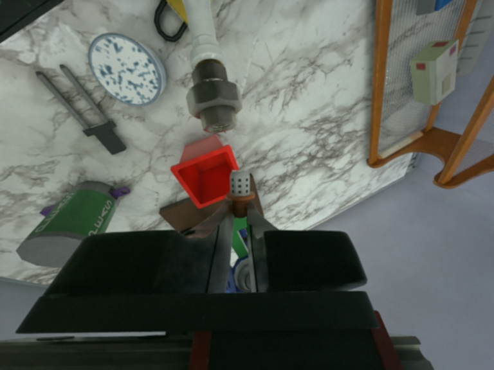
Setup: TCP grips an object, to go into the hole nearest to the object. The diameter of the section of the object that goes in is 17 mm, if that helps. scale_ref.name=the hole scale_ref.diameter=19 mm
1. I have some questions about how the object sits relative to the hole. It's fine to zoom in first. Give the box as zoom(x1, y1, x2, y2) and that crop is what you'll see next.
zoom(180, 90, 320, 230)
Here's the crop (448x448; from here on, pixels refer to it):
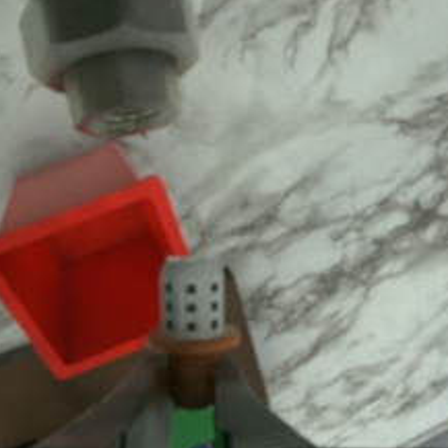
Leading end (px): [192, 258]
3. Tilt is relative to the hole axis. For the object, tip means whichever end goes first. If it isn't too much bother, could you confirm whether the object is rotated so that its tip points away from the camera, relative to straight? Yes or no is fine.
No
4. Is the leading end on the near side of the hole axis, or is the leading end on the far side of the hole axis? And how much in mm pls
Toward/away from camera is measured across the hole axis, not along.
5.5 mm to the far side
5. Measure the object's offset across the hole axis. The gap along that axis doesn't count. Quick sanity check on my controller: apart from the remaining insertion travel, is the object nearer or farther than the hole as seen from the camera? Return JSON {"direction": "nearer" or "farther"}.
{"direction": "farther"}
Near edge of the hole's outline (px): [125, 113]
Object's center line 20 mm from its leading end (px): [192, 329]
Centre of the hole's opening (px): [129, 124]
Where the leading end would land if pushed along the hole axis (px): [166, 123]
